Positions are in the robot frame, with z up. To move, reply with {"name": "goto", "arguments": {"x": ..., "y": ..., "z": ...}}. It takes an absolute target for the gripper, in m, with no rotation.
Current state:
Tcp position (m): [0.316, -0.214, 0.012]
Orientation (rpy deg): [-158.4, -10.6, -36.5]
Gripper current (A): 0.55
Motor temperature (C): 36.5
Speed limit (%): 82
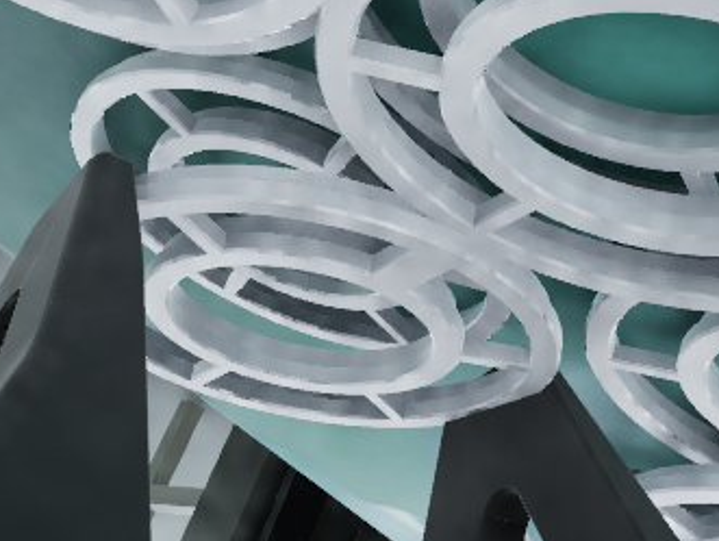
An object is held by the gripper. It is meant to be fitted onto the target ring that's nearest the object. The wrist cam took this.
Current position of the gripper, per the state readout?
[0.316, -0.214, 0.012]
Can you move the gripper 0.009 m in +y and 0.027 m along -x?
{"name": "goto", "arguments": {"x": 0.289, "y": -0.205, "z": 0.012}}
